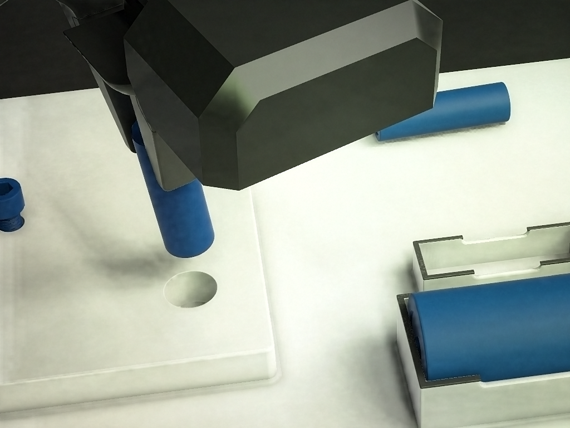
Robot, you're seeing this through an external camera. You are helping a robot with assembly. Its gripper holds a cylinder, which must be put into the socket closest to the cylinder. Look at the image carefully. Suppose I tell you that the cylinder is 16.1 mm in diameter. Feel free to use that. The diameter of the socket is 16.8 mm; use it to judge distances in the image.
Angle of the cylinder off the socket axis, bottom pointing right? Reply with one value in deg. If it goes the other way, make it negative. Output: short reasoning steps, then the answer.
Bottom at (189, 239)
20 mm back along its center line: (177, 196)
If it were straight, that would be at (182, 190)
The difference has a component of 6.1 px left
At about 3.29 px/mm, that's 6.1 / 3.29 = 1.9 mm
Its top leans asin(1.9 / 20) = 5° that way, so its bottom points right
So: 5

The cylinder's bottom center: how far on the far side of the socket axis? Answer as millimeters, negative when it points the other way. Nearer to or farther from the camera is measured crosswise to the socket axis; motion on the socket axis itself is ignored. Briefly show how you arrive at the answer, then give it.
Bottom at (189, 239), socket at (190, 288)
Gap along the axis ≈ 13.7 mm
Pushed straight in, it lands at (194, 271)
Its miss has a component of 16.4 px away from the camera
Scale that way ≈ 2.12 px/mm
Offset = 16.4 / 2.12 = 7.7 mm
So: 7.7

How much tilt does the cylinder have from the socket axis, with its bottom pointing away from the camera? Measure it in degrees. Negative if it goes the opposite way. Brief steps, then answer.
Bottom at (189, 239)
20 mm back along its center line: (177, 196)
If it were straight, that would be at (182, 190)
The difference has a component of 4.1 px towards the camera
At about 2.05 px/mm, that's 4.1 / 2.05 = 2.0 mm
Its top leans asin(2.0 / 20) = 6° that way, so its bottom points away from the camera
So: 6

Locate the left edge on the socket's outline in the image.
(164, 292)

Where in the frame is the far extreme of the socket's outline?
(188, 271)

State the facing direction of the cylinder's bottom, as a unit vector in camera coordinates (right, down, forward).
[0.14, 0.68, 0.72]

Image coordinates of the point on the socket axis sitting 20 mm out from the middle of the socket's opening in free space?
(183, 241)

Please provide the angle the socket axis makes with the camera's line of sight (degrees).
47 degrees

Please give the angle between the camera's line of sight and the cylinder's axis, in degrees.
44 degrees
